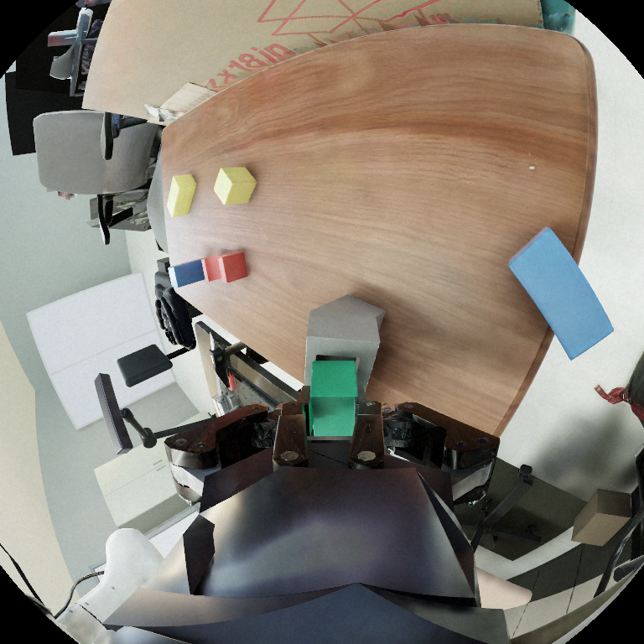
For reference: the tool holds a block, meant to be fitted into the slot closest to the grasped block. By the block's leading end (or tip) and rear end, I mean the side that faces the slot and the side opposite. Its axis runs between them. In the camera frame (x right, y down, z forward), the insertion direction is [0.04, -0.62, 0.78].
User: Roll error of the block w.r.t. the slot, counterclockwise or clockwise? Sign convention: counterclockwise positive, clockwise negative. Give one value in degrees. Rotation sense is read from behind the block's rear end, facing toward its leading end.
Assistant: 6
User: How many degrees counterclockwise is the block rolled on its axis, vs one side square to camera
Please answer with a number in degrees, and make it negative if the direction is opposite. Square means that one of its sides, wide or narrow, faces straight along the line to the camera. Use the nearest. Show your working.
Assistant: Across its leading end, its midline runs from (314, 387) to (353, 387)
Square to the camera, that would run from (314, 387) to (353, 387)
So it's rolled about 0°
=> 0
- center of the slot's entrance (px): (333, 384)
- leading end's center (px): (333, 387)
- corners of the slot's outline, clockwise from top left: (315, 354), (360, 357), (347, 408), (311, 406)
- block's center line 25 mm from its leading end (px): (333, 417)
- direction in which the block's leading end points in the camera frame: [0.03, -0.64, 0.77]
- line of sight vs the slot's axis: 51°
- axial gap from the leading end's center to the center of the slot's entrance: 4.2 mm
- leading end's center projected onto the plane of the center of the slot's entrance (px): (333, 383)
